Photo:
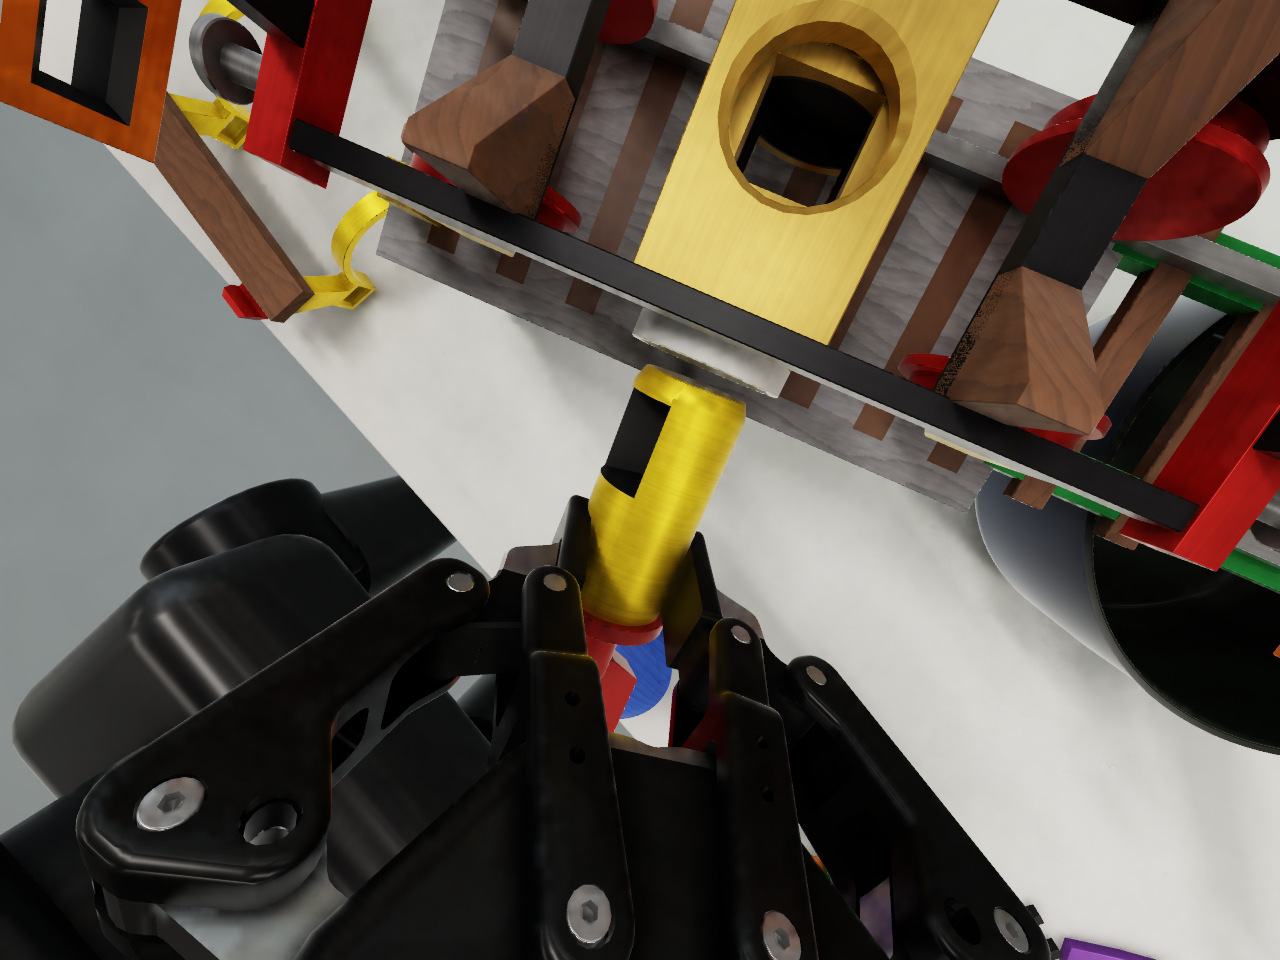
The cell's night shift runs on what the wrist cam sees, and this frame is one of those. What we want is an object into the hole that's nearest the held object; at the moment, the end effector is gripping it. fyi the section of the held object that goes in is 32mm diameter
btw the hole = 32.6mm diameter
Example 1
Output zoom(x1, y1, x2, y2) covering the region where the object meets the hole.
zoom(380, 240, 930, 790)
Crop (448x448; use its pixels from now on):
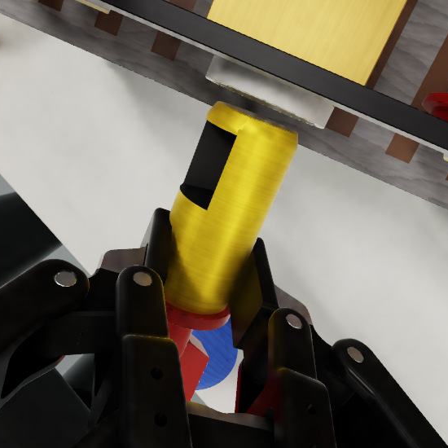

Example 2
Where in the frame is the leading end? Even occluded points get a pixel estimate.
(257, 116)

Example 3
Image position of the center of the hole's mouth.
(264, 102)

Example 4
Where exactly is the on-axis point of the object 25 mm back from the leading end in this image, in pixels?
(229, 185)

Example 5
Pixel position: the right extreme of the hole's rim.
(314, 124)

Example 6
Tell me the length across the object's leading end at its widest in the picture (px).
90

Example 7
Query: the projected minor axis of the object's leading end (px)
5

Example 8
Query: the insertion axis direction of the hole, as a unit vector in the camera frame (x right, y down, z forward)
[0.39, -0.89, -0.24]

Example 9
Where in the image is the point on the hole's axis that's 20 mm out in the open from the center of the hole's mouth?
(239, 159)

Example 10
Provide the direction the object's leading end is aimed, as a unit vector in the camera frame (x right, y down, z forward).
[0.36, -0.89, -0.27]

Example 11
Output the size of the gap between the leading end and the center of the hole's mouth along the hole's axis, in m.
0.005

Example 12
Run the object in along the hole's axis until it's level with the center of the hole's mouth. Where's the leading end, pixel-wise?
(264, 102)

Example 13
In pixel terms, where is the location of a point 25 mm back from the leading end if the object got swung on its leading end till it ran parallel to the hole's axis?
(227, 185)

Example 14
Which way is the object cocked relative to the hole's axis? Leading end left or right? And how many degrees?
2° left

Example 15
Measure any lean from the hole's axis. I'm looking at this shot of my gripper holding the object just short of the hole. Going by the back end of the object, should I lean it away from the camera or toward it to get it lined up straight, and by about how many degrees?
Toward the camera, 2°

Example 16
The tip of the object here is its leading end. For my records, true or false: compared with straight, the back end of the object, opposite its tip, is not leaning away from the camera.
False
